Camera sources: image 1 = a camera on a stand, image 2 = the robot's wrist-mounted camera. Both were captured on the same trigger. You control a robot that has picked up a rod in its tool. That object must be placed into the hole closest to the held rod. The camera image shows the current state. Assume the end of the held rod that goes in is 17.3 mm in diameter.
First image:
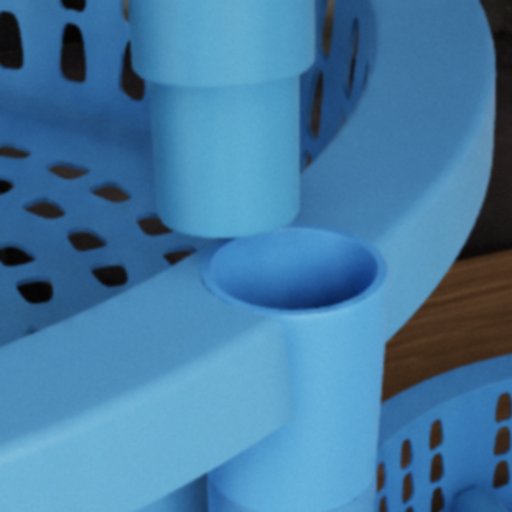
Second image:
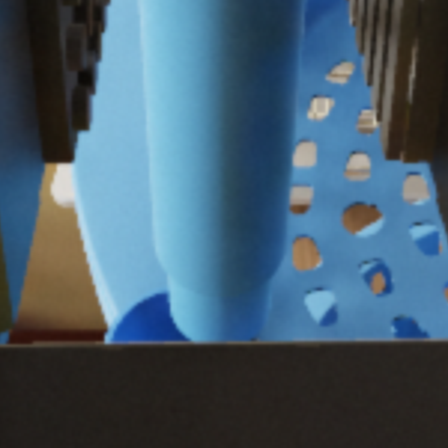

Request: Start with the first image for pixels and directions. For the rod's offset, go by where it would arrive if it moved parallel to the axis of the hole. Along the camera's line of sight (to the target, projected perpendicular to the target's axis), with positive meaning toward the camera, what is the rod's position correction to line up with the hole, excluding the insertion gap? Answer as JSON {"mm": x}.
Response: {"mm": 7.0}
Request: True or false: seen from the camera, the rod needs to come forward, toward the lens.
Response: True
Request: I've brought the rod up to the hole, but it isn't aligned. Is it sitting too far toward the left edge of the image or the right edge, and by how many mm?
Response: The left edge, 7.7 mm
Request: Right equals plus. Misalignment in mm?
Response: -7.7 mm
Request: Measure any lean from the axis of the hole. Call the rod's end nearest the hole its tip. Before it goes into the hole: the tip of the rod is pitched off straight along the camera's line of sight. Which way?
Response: Toward the lens
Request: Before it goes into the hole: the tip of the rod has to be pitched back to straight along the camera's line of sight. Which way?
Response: Away from the lens
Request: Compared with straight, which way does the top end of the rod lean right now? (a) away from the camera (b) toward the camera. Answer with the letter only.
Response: a
